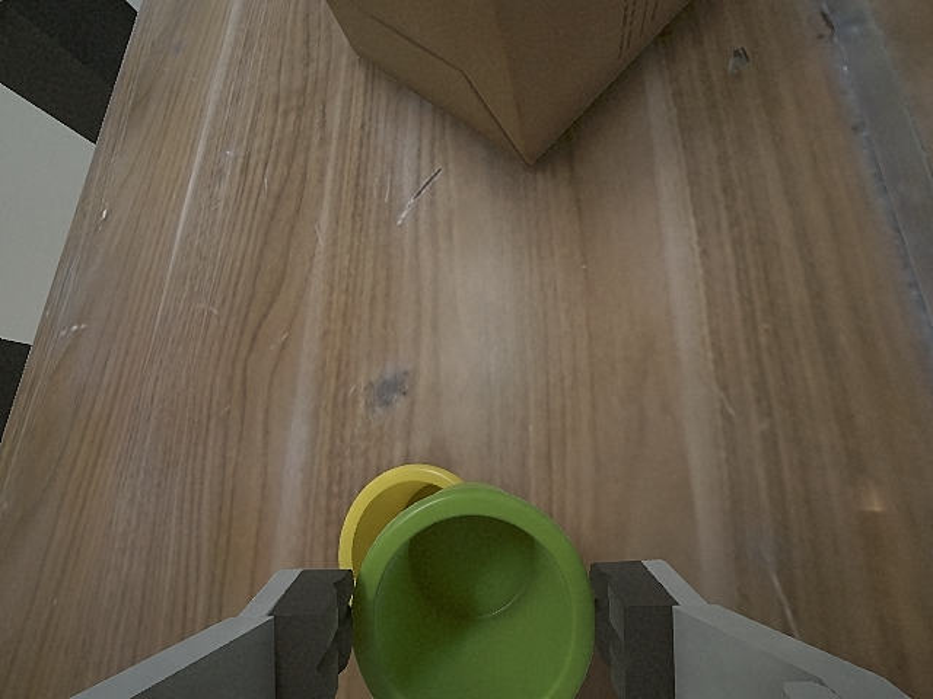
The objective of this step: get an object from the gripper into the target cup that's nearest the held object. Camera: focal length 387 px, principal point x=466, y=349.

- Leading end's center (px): x=471, y=549
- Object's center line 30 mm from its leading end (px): x=472, y=603
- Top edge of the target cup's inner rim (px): x=414, y=480
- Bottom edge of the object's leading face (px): x=472, y=619
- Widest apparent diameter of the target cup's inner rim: 152 px
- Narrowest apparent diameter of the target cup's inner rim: 128 px
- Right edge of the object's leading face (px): x=537, y=546
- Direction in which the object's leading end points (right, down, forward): [0.01, 0.11, 0.99]
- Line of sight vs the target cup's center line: 25°
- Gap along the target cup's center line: 6 mm
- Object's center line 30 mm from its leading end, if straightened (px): x=439, y=579
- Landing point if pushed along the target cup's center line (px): x=476, y=544
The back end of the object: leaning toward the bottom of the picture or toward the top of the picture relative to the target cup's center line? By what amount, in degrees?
Down, 9°
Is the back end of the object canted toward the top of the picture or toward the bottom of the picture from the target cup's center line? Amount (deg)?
Down, 9°
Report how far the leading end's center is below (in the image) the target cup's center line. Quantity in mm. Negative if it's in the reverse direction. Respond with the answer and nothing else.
-4
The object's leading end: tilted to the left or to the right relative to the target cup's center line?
Left
